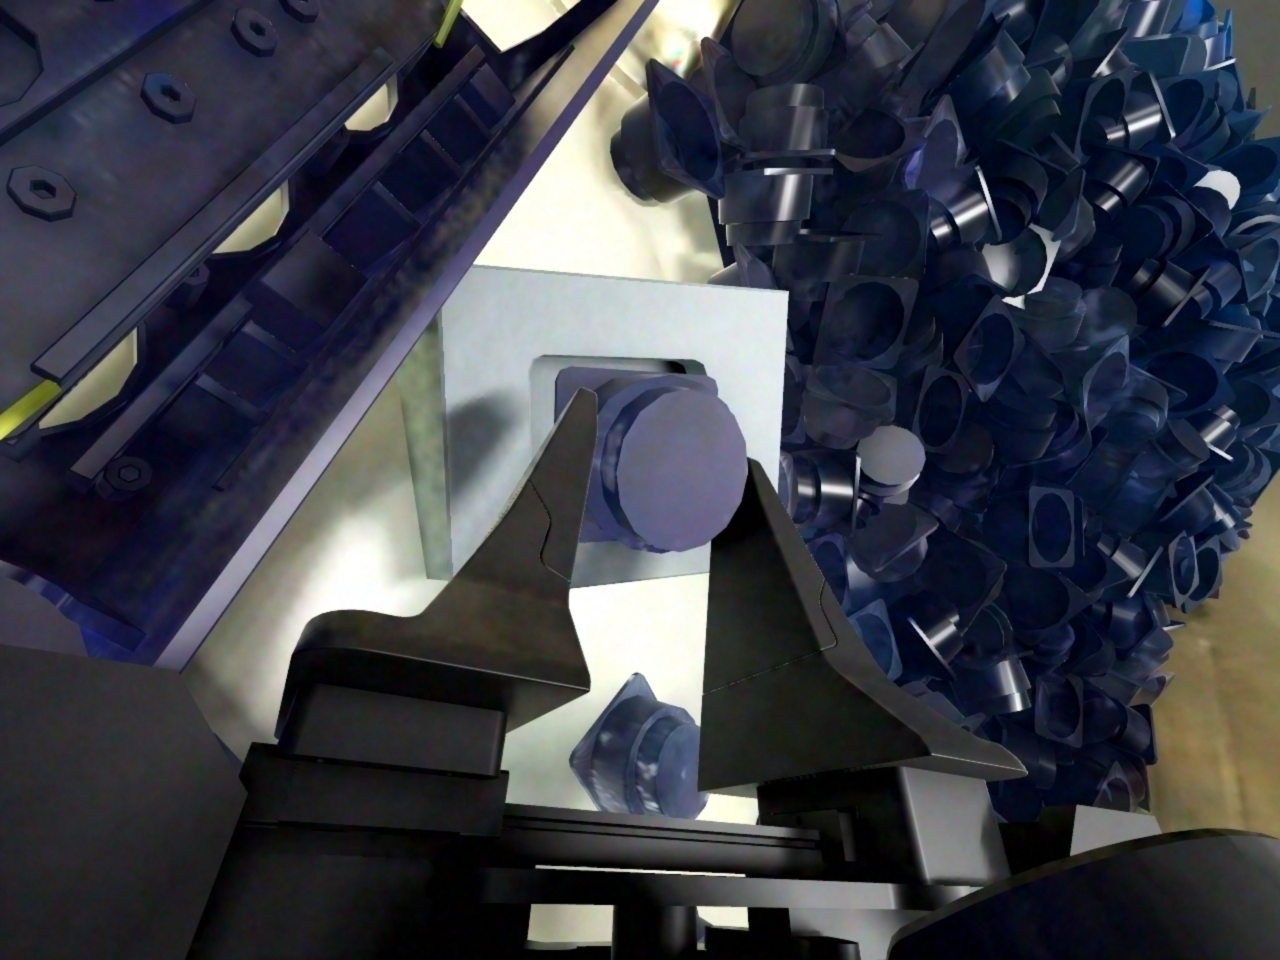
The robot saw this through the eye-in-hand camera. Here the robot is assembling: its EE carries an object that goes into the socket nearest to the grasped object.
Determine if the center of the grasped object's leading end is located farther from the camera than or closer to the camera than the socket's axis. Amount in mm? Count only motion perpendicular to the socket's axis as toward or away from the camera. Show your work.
Leading end at (635, 456), socket at (622, 451)
Gap along the axis ≈ 5.0 mm
Pushed straight in, it lands at (629, 454)
Its miss has a component of 7.6 px farther from the camera
Scale that way ≈ 3.55 px/mm
Offset = 7.6 / 3.55 = 2.1 mm
Answer: 2.1 mm farther

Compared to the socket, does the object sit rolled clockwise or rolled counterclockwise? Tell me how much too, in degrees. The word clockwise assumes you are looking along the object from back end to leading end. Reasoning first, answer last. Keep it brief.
Across its leading end, its midline runs from (631, 537) to (639, 371)
Matched to the socket, that would run from (634, 537) to (636, 371)
So it's rolled about 2° clockwise
Answer: 2° clockwise

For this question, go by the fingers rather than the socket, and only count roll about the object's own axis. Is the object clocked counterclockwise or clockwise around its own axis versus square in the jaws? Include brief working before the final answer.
Across its leading end, its midline runs from (631, 537) to (639, 371)
Square in the fingers, that would run from (606, 534) to (664, 377)
So it's rolled about 19° counterclockwise
Answer: counterclockwise

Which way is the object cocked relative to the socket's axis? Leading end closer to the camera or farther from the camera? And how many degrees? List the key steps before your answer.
Leading end at (635, 456)
20 mm back along its center line: (667, 466)
If it were straight, that would be at (666, 467)
The difference has a component of 1.0 px farther from the camera
At about 4.05 px/mm, that's 1.0 / 4.05 = 0.2 mm
Its back end leans asin(0.2 / 20) = 1° that way, so its leading end points closer to the camera
Answer: 1° closer

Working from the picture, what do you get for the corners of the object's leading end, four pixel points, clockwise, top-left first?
(555, 365), (715, 376), (704, 534), (550, 541)

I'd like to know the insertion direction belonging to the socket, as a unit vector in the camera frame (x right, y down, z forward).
[-0.35, -0.16, 0.92]

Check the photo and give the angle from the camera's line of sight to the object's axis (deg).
22

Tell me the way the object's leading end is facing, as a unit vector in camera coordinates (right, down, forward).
[-0.37, -0.15, 0.92]

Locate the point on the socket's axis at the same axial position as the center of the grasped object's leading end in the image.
(628, 453)

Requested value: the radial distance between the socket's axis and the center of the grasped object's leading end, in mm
2.2
